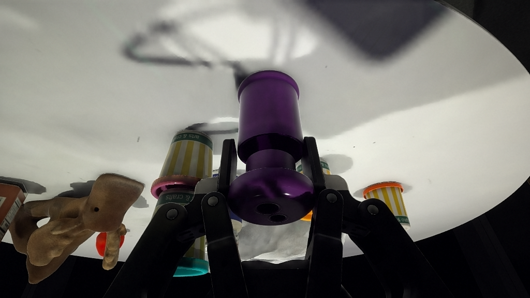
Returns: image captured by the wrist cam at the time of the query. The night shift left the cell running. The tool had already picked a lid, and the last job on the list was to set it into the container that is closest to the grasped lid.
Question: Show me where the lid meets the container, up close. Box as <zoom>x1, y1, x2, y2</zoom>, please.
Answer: <zoom>190, 80, 360, 250</zoom>
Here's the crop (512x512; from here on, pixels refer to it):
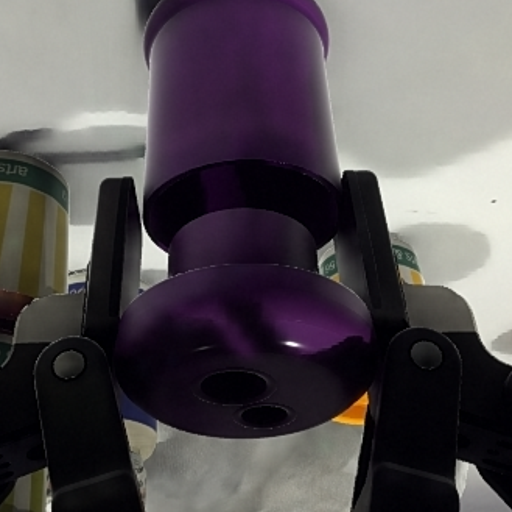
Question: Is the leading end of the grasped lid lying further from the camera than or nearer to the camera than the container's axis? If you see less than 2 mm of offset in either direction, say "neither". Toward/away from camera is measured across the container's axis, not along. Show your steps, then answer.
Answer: Leading end at [242, 255], container at [243, 221]
Gap along the axis ≈ 11.0 mm
Pushed straight in, it lands at [240, 208]
Its miss has a component of 13.0 px nearer to the camera
Scale that way ≈ 2.64 px/mm
Offset = 13.0 / 2.64 = 4.9 mm
So: nearer
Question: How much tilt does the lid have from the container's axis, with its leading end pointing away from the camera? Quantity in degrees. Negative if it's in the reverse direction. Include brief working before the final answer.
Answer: If it were straight, the lid would be seen about 60° from end-on
It's seen about 54° from end-on
Its rear end leans 60 - 54 = 6° nearer to the camera, so its leading end points further from the camera
So: 6
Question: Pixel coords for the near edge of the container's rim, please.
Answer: [241, 164]
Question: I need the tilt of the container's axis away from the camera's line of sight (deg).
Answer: 57
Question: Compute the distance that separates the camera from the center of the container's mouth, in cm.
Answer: 14.9 cm
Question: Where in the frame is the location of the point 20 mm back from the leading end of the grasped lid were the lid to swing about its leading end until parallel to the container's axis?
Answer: [246, 351]
